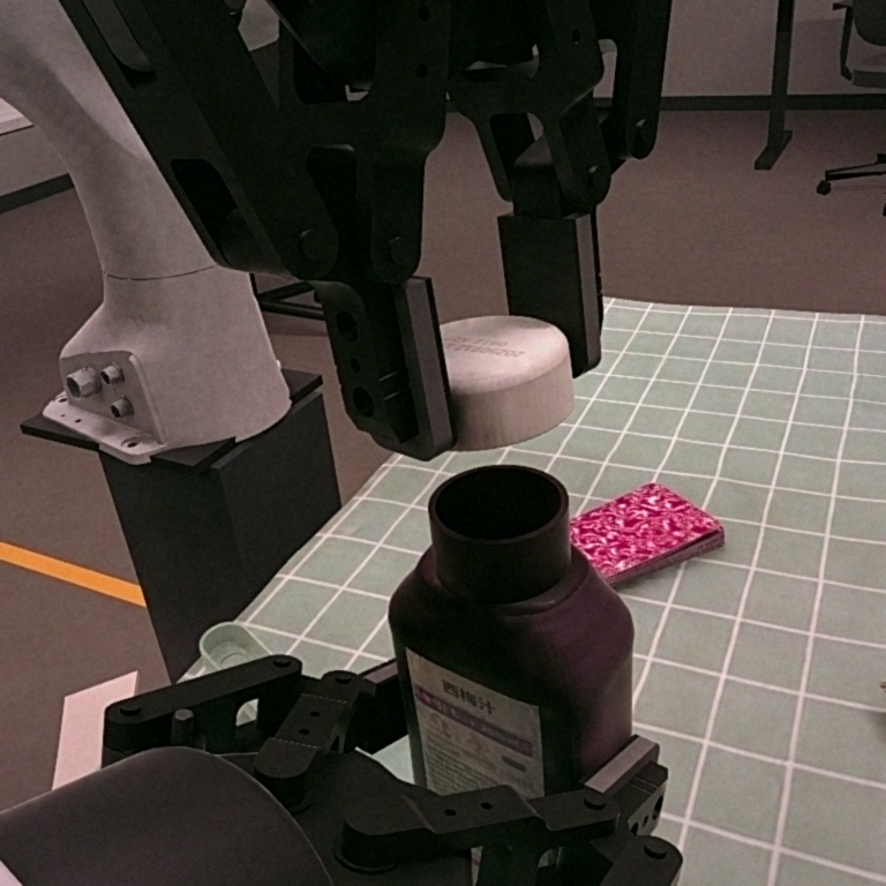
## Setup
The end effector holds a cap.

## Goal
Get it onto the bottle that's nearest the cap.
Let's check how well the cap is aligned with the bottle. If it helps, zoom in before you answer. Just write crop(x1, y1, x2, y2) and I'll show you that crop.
crop(360, 290, 680, 610)
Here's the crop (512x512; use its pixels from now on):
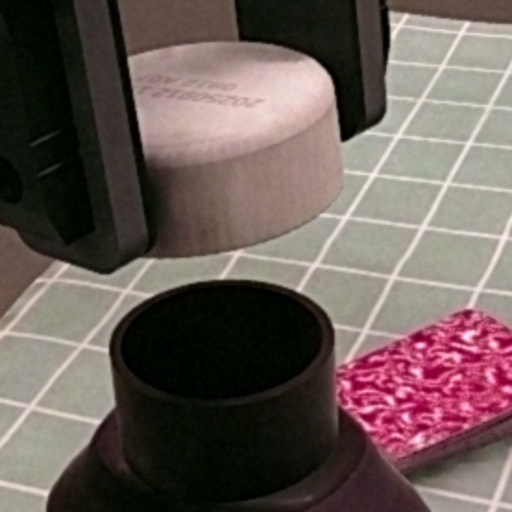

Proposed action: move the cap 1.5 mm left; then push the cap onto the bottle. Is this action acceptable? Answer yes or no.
No. That move goes the wrong way. Swing the cap's rear end 4 deg right and 3 deg towards the camera, pivoting on its bottom. Move the cap 1.5 mm right. Then guide it straight on.

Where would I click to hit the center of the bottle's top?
(220, 337)

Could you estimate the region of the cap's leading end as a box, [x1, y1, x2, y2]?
[57, 135, 344, 260]

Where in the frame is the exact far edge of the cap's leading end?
(196, 138)

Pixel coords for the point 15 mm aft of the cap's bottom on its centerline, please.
(185, 96)

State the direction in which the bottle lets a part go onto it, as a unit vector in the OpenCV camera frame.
[0.09, 0.87, 0.49]

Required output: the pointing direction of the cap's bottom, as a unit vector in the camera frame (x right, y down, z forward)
[0.15, 0.89, 0.43]

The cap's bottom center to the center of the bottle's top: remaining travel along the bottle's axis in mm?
25.8 mm

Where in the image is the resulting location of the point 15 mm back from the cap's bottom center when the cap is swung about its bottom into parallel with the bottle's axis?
(192, 97)

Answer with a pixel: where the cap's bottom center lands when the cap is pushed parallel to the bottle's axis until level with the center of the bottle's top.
(211, 342)

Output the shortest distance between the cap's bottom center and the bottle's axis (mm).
1.8 mm
